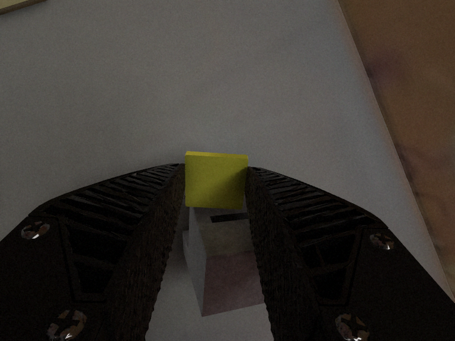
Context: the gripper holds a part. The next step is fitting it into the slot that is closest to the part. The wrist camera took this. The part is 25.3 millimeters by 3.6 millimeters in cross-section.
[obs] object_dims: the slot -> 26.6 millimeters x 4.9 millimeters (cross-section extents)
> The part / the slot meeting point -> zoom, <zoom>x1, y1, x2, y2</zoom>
<zoom>110, 90, 330, 310</zoom>
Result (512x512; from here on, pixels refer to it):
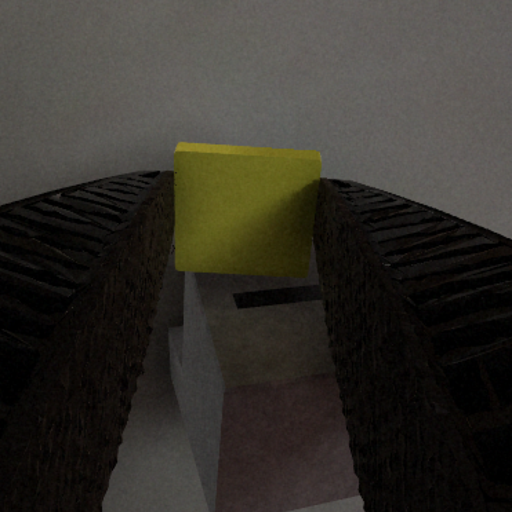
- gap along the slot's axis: 7.4 mm
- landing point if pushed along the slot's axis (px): (239, 299)

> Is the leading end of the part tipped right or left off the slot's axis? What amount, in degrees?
1 degree right

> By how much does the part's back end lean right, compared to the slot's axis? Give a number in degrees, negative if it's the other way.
-1
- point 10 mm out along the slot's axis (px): (303, 253)

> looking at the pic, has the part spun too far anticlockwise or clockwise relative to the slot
clockwise

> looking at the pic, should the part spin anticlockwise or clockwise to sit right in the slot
anticlockwise
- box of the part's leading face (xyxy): [175, 259, 307, 278]
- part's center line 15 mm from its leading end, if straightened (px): (247, 201)

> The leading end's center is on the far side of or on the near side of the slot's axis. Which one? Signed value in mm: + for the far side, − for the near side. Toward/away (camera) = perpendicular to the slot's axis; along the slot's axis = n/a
-3.7

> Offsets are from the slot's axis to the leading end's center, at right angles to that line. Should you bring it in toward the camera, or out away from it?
Out away from it
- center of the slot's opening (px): (298, 294)
